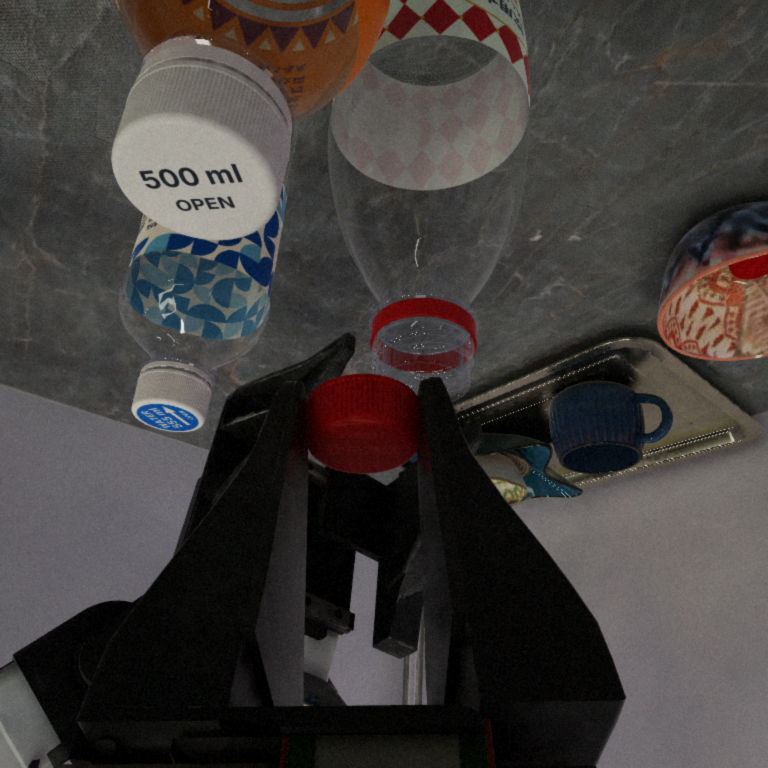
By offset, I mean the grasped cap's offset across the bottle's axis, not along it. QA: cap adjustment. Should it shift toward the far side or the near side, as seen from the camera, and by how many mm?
Near side, 2.9 mm
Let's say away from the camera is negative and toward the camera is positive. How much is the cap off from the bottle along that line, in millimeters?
-2.9 mm
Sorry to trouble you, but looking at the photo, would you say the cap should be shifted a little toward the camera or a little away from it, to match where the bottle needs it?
toward
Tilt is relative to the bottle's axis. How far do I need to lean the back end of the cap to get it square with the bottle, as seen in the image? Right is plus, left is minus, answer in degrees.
-3°
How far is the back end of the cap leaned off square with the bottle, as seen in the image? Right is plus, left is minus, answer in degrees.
3°
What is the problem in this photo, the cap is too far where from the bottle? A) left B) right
A
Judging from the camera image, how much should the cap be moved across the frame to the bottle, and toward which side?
14.6 mm toward the right
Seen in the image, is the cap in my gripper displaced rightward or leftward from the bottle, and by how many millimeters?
Leftward, 14.6 mm
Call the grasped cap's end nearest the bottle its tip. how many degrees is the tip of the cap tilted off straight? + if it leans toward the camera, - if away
-6°
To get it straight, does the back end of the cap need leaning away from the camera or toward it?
Away from the camera
